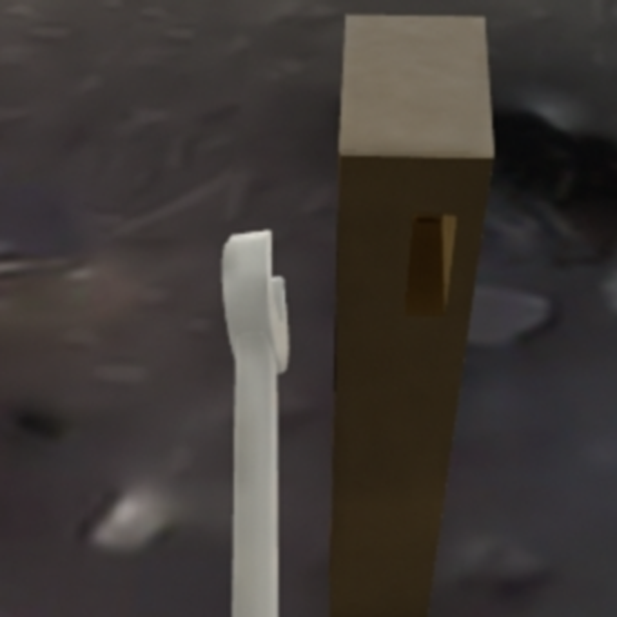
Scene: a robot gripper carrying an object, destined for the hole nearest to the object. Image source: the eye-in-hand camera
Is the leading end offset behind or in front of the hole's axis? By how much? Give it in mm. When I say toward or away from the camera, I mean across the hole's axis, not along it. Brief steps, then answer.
Leading end at [257, 256], hole at [429, 267]
Gap along the axis ≈ 14.3 mm
Pushed straight in, it lands at [264, 184]
Its miss has a component of 78.4 px toward the viewer
Scale that way ≈ 6.83 px/mm
Offset = 78.4 / 6.83 = 11.5 mm
Final answer: 11.5 mm in front
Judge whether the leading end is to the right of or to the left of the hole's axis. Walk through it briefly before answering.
Leading end at [257, 256], hole at [429, 267]
Gap along the axis ≈ 14.3 mm
Pushed straight in, it lands at [264, 184]
Its miss has a component of 168.0 px to the left
Scale that way ≈ 7.68 px/mm
Offset = 168.0 / 7.68 = 21.9 mm
Final answer: left
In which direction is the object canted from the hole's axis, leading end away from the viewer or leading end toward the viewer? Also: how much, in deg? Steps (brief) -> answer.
If it were straight, the object would be seen about 37° from end-on
It's seen about 47° from end-on
Its rear end leans 47 - 37 = 10° away from the viewer, so its leading end points toward the viewer
Final answer: 10 deg toward
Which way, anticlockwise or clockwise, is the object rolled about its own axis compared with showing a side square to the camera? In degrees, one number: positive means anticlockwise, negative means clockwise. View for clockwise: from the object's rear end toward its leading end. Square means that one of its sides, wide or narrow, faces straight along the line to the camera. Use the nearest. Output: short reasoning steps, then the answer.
Across its leading end, its midline runs from [236, 259] to [277, 253]
Square to the camera, that would run from [235, 256] to [278, 257]
So it's rolled about 12° anticlockwise
Final answer: 12
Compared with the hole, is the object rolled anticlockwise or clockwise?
anticlockwise
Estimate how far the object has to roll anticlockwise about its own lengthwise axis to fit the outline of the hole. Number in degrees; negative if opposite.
-9
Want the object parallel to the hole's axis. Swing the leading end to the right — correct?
yes
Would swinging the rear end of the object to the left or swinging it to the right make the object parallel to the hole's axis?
left
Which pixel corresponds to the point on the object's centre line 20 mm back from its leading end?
[256, 394]
